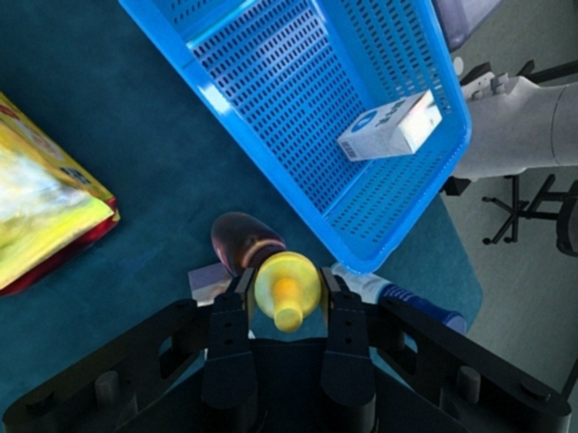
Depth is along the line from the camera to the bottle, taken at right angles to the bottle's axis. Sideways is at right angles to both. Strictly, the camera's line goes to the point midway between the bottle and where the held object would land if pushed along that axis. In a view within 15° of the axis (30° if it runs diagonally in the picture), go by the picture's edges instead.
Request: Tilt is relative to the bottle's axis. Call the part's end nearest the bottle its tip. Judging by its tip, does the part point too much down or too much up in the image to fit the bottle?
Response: up

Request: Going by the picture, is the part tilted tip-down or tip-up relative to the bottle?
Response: tip-up

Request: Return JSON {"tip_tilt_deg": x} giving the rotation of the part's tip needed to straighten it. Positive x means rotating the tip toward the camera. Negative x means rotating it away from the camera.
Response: {"tip_tilt_deg": 19}

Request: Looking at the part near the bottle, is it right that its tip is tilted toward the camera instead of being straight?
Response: No
